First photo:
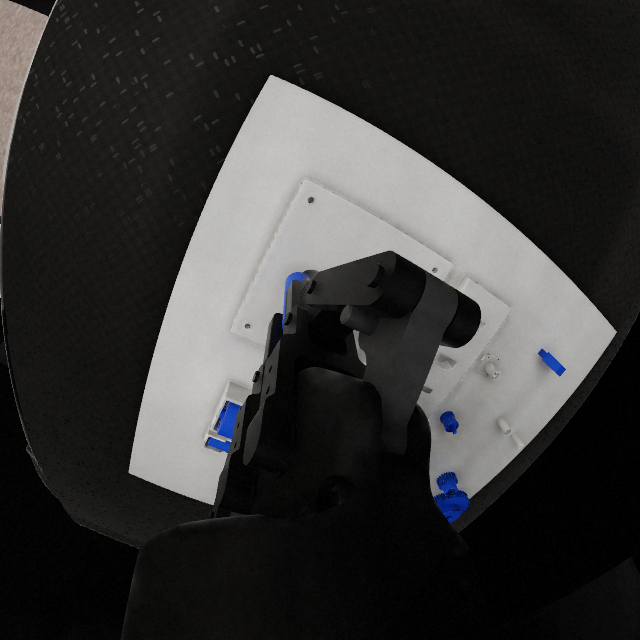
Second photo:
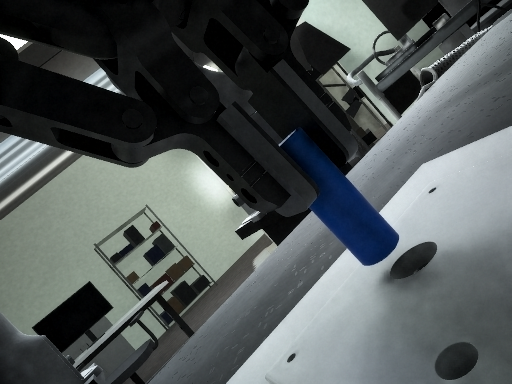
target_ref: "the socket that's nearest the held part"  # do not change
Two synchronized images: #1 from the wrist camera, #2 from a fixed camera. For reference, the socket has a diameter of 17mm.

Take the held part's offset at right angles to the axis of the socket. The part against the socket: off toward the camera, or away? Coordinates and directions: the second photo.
away

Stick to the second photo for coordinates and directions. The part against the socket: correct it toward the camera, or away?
toward the camera

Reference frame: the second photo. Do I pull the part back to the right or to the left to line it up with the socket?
right

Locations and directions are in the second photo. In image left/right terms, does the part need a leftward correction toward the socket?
No

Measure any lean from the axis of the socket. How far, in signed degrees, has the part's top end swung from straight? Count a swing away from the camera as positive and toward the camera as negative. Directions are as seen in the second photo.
-4°

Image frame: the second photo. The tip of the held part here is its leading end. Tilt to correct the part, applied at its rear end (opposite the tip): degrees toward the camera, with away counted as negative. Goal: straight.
-4°

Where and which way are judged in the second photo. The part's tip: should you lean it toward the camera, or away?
toward
